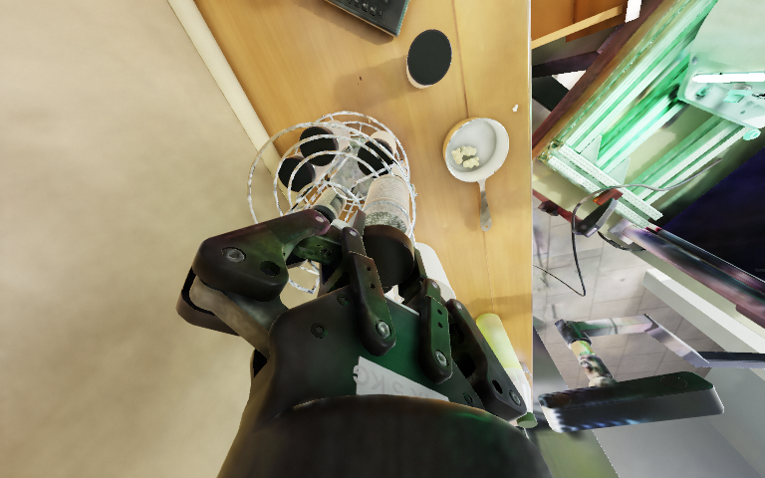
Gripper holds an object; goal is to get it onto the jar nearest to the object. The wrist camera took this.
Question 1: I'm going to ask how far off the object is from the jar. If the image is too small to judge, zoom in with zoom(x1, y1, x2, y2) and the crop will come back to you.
zoom(350, 180, 460, 290)
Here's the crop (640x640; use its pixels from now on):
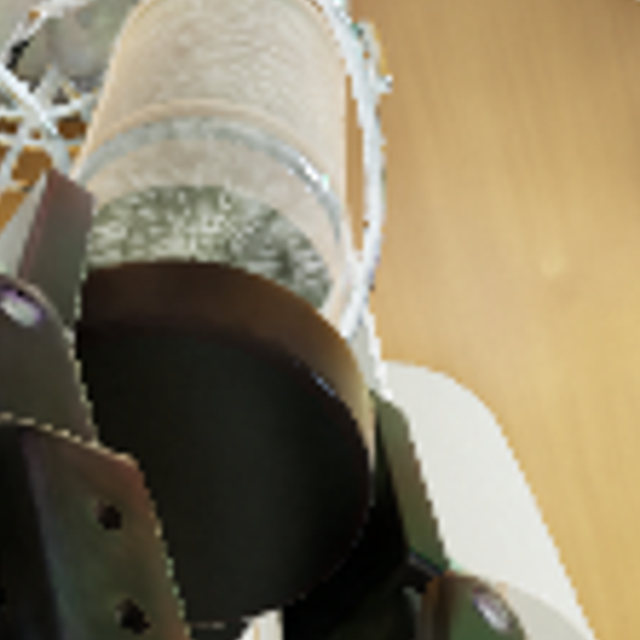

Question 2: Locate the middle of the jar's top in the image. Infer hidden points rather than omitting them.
(198, 267)

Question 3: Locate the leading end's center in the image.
(182, 418)

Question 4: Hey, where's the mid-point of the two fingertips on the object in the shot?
(187, 342)

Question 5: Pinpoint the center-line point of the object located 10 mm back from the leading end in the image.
(174, 473)

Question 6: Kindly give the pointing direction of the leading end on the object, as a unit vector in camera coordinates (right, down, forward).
[0.09, -0.57, 0.82]

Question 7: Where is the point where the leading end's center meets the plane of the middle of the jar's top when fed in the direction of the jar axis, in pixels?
(204, 269)

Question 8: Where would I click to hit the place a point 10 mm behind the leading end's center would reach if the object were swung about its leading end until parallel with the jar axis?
(175, 470)
